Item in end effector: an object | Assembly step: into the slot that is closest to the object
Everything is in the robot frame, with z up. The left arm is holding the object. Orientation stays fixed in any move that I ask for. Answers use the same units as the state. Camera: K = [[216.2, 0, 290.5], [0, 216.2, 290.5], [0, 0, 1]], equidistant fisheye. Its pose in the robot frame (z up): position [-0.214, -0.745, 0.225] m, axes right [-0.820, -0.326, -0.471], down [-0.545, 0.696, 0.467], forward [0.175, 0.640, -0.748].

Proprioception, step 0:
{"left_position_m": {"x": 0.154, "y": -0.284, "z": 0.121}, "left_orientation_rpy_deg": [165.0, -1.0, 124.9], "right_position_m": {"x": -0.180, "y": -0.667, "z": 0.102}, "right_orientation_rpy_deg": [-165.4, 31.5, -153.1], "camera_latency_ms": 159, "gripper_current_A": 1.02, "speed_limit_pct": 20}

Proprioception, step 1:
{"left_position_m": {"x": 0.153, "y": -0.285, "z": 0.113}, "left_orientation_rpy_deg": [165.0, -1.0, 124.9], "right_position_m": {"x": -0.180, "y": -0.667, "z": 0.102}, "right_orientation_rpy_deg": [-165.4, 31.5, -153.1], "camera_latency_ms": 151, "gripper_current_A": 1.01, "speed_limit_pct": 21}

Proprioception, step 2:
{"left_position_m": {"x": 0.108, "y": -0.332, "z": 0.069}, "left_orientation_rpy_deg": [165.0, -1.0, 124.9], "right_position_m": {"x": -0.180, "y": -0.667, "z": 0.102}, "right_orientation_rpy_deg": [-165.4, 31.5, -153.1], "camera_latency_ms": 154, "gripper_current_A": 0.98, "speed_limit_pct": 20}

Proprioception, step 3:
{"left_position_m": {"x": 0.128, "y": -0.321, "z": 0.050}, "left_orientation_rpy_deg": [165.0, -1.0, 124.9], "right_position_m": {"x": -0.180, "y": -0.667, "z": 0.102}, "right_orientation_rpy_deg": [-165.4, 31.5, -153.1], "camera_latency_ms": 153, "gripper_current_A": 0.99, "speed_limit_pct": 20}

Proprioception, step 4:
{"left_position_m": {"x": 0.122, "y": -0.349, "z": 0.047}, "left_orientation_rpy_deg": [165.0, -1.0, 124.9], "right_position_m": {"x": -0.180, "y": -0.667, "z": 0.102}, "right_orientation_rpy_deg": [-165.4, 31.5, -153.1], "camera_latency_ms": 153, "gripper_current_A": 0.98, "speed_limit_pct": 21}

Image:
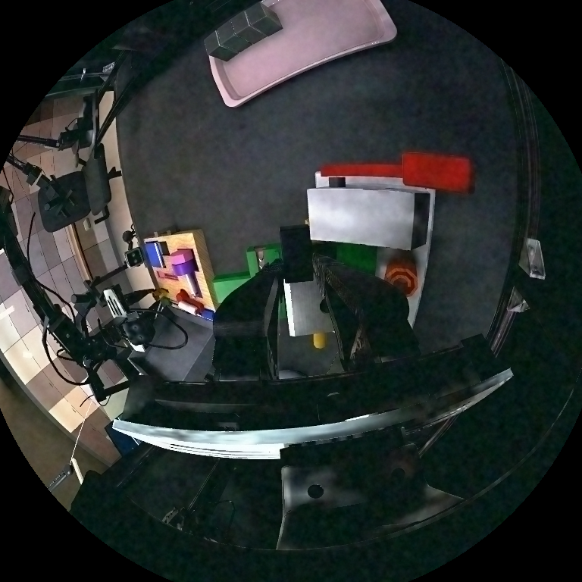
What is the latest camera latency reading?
153 ms
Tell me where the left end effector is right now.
{"x": 0.122, "y": -0.349, "z": 0.047}
